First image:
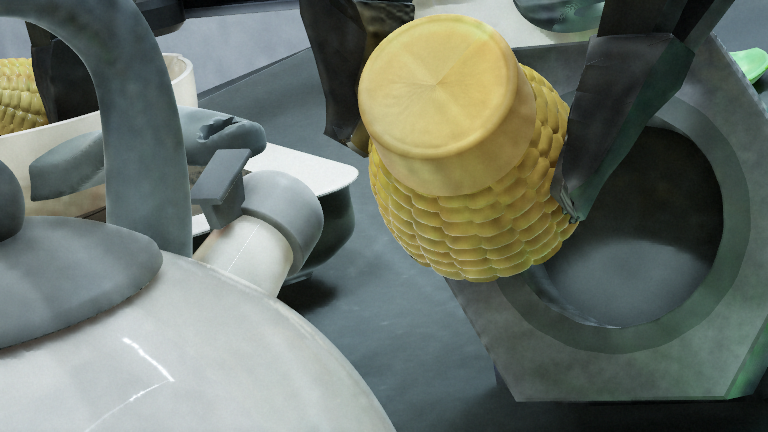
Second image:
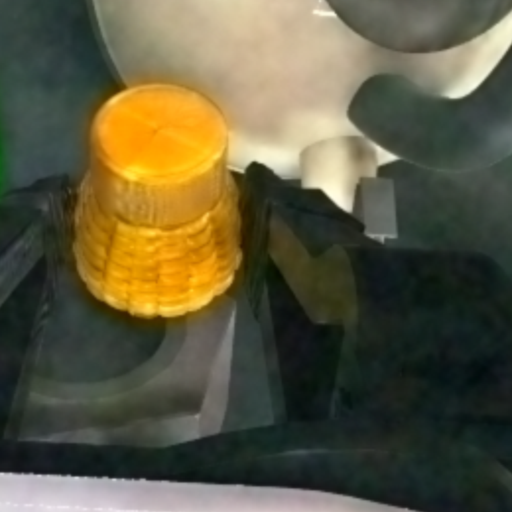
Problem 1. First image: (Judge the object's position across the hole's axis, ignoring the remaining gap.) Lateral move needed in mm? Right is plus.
17.8 mm
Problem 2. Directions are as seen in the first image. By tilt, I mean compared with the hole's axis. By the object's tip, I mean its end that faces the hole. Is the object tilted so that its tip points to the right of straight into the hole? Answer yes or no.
no
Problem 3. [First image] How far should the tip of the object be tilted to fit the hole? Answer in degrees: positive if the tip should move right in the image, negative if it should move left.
+4°
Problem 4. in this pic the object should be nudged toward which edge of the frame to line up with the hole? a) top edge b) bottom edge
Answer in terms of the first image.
b
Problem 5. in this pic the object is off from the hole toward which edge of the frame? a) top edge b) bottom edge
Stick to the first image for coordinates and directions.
a
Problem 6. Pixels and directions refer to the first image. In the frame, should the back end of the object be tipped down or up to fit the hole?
down
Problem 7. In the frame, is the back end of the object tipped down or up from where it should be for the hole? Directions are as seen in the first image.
up
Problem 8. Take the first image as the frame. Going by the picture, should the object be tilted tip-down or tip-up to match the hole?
tip-up
